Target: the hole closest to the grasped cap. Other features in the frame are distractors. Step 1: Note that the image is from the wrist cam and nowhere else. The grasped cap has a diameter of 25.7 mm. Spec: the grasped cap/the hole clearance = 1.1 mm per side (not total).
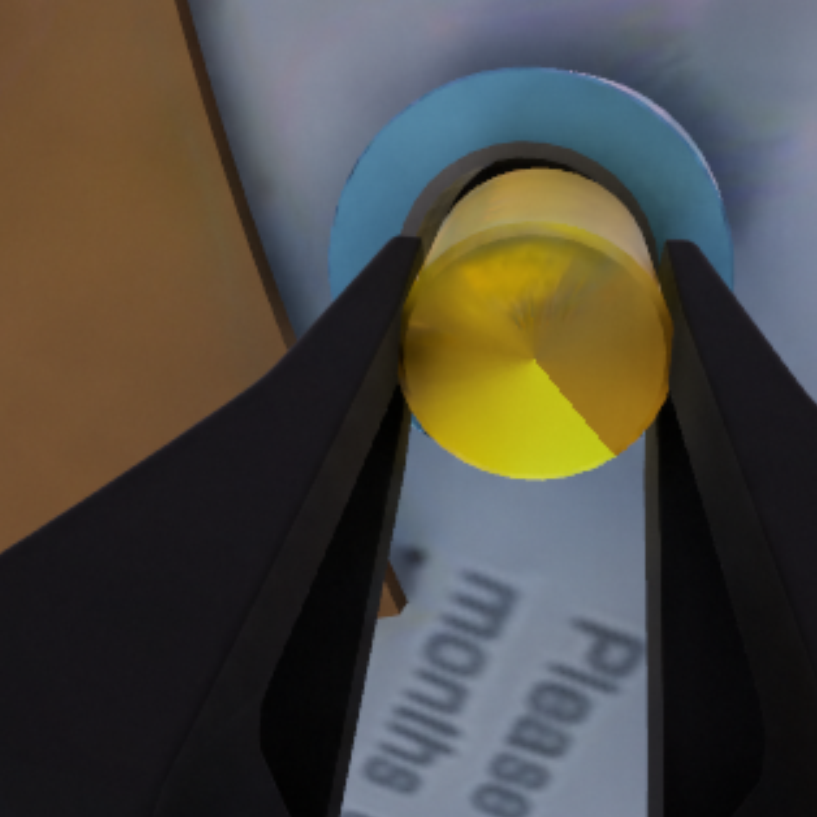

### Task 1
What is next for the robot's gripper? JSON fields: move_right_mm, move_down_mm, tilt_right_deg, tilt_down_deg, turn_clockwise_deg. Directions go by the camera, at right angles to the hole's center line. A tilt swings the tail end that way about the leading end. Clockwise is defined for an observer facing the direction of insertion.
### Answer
{"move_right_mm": -2.0, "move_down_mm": 0.1, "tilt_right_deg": -7, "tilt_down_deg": -6, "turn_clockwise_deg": 0}
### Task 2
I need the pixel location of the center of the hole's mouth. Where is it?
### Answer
(525, 273)
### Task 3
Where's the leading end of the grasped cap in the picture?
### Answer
(539, 275)
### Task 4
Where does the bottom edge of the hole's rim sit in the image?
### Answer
(525, 385)
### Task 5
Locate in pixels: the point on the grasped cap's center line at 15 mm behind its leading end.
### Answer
(537, 314)
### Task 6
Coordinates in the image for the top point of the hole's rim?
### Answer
(525, 157)
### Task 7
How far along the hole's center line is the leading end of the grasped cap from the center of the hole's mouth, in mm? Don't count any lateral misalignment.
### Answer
Hard to tell when looking along the axis: about 0 to 7 mm. A side view would help.
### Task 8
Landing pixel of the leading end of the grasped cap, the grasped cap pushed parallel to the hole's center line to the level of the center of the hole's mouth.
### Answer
(542, 272)
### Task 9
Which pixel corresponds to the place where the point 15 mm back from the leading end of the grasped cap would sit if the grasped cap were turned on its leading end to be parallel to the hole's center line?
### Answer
(520, 299)
